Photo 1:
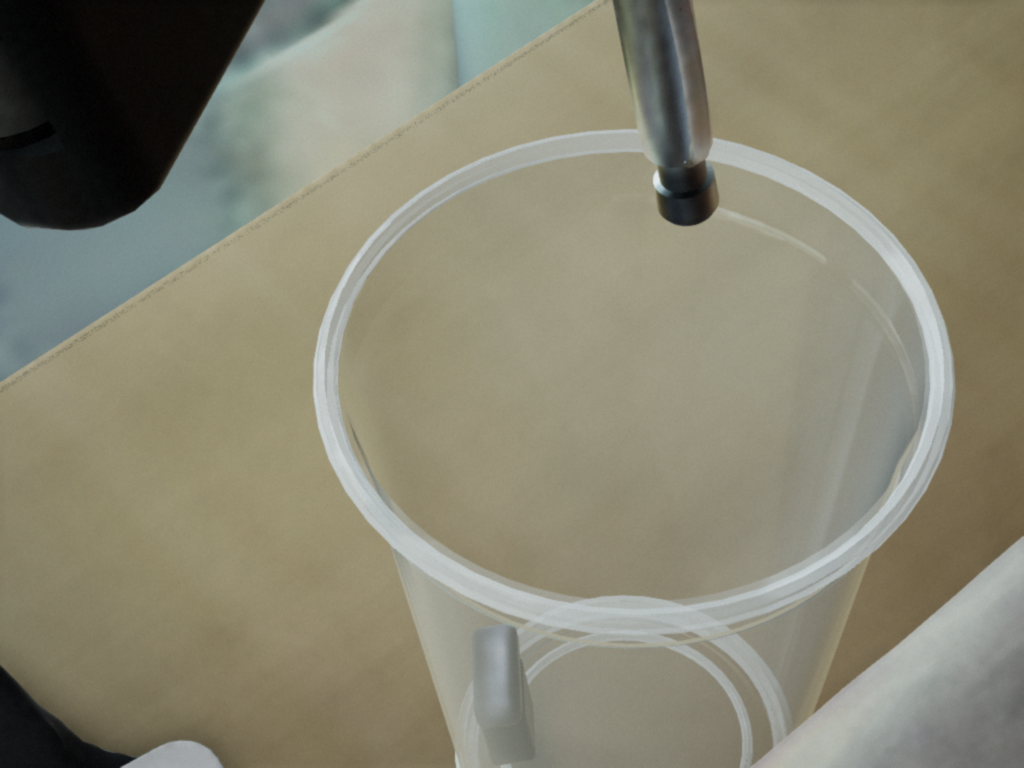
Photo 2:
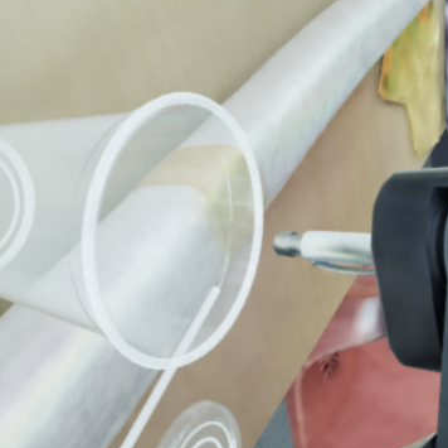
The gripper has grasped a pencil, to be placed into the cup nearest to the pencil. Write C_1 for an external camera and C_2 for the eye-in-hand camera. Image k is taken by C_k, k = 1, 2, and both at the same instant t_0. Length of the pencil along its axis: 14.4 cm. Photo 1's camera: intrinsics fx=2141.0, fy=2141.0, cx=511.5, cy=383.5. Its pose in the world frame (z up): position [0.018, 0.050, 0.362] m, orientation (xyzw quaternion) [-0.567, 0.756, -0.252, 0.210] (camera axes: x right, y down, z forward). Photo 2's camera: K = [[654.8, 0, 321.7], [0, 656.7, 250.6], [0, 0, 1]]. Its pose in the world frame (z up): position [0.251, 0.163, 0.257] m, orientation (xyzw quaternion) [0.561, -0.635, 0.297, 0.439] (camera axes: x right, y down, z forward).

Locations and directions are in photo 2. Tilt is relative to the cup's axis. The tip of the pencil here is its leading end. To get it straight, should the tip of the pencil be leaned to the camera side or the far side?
Lean it 9° to the camera side.
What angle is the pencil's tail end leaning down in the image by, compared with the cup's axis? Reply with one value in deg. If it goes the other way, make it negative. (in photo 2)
-3
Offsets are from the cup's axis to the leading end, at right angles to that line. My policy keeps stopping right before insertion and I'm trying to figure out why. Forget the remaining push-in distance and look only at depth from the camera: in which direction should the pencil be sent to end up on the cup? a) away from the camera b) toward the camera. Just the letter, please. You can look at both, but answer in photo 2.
b
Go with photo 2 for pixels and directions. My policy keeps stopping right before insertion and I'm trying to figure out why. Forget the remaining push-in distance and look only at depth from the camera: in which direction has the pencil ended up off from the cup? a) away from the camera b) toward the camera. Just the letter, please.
a
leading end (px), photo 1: (689, 207)
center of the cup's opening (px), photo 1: (632, 352)
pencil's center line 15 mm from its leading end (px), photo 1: (674, 125)
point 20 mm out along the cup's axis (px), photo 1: (633, 261)
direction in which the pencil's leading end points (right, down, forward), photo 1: [0.19, 0.65, 0.74]
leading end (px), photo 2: (279, 243)
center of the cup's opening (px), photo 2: (192, 233)
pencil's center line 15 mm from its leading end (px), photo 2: (316, 245)
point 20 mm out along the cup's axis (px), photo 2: (241, 239)
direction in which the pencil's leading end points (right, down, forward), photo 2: [-0.82, -0.05, 0.57]
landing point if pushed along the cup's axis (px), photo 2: (205, 234)
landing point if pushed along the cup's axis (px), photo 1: (682, 348)
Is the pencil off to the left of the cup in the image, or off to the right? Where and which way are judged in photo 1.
It's off to the right.
